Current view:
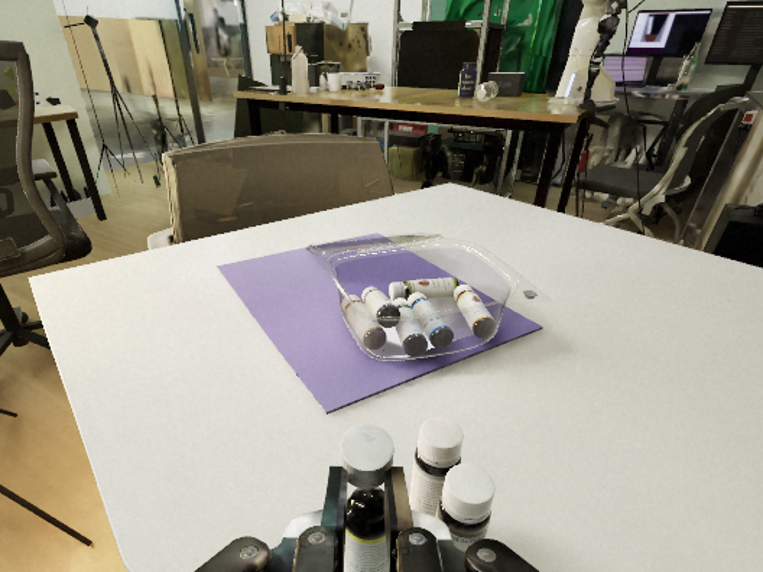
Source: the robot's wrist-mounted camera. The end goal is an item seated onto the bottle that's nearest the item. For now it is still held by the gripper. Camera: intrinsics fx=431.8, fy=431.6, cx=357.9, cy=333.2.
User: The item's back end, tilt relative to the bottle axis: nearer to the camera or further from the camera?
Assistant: nearer

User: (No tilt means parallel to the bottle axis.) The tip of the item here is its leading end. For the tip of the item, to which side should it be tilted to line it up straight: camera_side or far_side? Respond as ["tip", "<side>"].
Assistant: ["tip", "camera_side"]

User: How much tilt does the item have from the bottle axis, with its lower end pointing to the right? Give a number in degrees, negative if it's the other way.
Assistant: -1

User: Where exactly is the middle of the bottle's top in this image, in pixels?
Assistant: (369, 499)

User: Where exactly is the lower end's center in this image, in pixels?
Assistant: (366, 464)

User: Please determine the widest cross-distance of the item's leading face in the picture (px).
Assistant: 53 px

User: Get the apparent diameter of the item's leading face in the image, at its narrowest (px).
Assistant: 48 px

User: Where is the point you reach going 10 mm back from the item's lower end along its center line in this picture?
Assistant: (366, 451)

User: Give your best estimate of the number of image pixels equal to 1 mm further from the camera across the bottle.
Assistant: 2.0

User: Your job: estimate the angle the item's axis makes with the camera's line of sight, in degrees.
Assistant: 29°

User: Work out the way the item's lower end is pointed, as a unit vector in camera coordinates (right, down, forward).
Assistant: [-0.01, 0.72, 0.69]

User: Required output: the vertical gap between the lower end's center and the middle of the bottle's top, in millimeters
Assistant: 22.1 mm

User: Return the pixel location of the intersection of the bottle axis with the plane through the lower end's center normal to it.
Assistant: (370, 465)

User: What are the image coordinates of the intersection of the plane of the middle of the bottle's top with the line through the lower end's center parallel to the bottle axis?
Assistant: (365, 498)

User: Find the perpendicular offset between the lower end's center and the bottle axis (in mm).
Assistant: 1.9 mm
